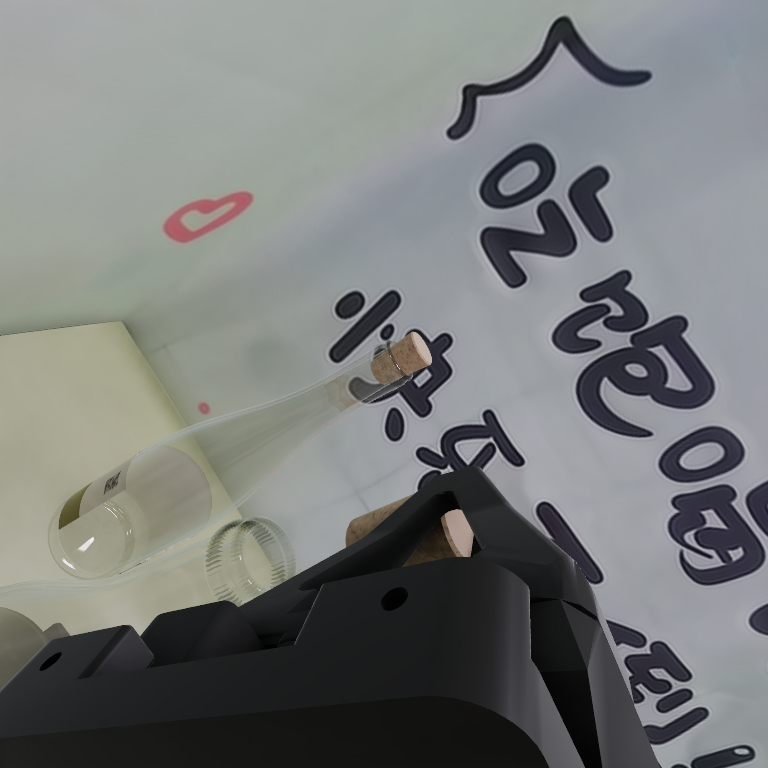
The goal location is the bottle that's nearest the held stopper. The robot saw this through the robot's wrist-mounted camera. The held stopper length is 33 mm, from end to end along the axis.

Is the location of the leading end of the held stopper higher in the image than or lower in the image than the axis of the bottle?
lower

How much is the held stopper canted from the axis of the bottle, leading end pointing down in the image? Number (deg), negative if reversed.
-7

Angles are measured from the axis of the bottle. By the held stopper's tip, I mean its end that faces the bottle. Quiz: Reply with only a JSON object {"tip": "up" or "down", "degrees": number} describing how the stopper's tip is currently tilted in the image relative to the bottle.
{"tip": "up", "degrees": 7}

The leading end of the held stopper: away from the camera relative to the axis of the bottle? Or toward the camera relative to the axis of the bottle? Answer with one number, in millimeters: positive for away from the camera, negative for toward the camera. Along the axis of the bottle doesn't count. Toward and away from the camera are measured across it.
-1

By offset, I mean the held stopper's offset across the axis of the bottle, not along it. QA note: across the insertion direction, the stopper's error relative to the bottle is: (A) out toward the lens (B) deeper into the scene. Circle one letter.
A

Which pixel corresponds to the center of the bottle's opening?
[270, 555]

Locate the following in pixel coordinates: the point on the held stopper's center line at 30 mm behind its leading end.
[449, 523]

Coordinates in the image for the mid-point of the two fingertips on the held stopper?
[470, 501]

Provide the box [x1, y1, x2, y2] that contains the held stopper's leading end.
[343, 518, 375, 575]

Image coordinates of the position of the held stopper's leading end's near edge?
[345, 553]

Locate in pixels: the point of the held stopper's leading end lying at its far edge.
[372, 540]

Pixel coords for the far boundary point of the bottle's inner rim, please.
[290, 547]

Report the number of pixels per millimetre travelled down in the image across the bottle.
3.1

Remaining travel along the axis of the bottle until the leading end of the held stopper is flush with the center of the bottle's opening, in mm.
34 mm

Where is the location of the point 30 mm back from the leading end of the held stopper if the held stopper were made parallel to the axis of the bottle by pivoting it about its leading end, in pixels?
[445, 509]

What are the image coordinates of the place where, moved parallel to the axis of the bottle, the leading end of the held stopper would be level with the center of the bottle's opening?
[277, 582]
